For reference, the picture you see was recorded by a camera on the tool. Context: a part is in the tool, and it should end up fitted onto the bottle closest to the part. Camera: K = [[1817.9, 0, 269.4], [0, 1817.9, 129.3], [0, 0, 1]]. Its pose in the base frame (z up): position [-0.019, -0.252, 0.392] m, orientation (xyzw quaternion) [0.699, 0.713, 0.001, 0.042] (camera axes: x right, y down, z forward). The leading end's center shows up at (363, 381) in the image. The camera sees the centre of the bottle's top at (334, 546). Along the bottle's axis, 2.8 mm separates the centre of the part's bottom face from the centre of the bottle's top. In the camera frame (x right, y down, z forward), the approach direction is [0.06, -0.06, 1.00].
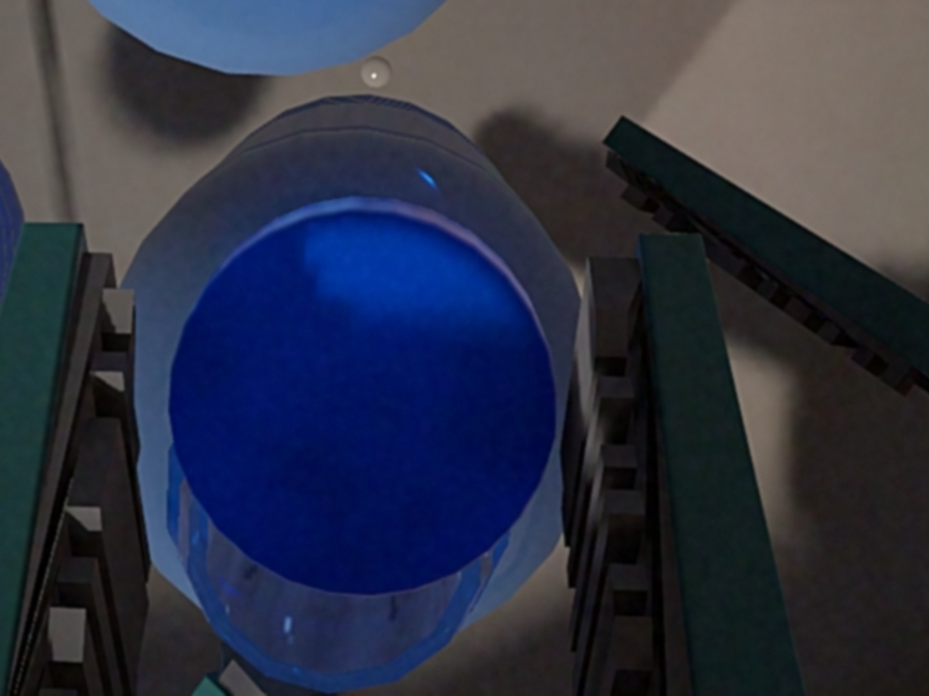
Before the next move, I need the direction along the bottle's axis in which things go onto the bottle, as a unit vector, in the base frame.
[0.00, 0.00, -1.00]

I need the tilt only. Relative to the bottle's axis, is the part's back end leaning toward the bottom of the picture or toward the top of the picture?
Up

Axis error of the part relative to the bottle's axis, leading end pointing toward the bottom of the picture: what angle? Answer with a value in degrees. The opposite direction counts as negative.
3.8

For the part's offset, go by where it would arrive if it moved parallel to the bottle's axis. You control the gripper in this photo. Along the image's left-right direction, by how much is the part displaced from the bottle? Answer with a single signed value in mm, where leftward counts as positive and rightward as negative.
-2.3 mm

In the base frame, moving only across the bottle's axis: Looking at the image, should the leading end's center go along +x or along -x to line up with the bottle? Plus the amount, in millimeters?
+x, 14.2 mm

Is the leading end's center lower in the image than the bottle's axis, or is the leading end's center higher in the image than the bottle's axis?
Higher

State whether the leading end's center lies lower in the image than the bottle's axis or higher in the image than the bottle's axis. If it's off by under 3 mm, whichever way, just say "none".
Higher
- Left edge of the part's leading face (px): (179, 378)
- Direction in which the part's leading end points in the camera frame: [0.06, 0.01, 1.00]
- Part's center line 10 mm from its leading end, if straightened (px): (362, 408)
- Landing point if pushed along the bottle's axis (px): (363, 374)
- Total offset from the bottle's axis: 14.3 mm
